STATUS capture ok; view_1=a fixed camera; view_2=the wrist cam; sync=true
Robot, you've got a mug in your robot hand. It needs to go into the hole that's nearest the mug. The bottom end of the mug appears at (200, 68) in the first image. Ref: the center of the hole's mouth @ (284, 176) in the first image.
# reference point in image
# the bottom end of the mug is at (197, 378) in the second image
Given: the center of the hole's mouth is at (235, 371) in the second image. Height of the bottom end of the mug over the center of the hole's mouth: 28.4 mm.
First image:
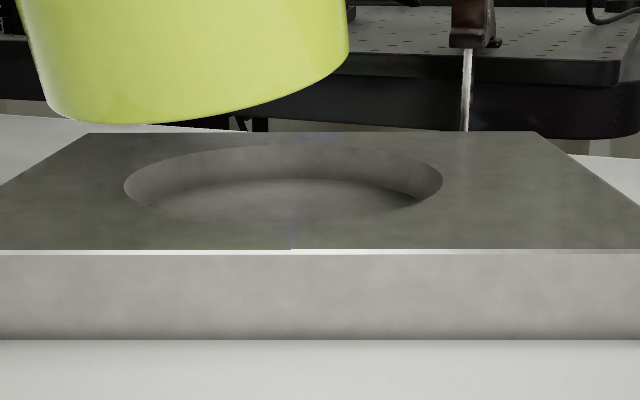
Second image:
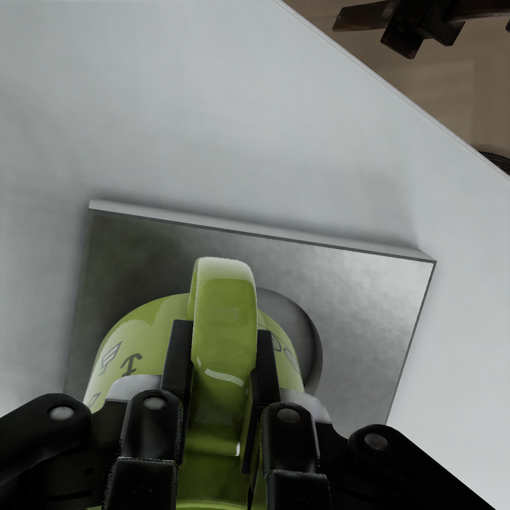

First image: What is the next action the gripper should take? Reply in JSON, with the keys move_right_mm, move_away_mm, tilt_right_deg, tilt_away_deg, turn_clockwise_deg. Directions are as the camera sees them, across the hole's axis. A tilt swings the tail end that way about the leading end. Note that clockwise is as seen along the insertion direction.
{"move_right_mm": 22.1, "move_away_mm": -13.1, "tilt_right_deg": 8, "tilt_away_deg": 11, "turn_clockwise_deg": 0}
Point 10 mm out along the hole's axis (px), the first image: (284, 140)
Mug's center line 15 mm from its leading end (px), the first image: (189, 14)
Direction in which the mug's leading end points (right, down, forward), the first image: [0.13, 0.88, 0.45]
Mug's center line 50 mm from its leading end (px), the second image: (193, 475)
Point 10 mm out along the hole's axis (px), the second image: (239, 382)
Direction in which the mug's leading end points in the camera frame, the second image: [-0.05, -0.48, 0.88]
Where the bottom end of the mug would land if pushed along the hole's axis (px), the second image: (189, 346)
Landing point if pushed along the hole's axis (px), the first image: (205, 167)
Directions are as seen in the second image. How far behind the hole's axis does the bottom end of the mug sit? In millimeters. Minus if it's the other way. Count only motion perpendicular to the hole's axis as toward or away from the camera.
-19.8
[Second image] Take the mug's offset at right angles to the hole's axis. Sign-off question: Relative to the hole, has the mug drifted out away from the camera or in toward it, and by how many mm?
In toward the camera, 19.8 mm
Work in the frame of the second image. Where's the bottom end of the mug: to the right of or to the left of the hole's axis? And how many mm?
Left, 16.4 mm
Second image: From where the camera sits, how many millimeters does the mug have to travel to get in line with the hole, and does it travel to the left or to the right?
16.4 mm, to the right
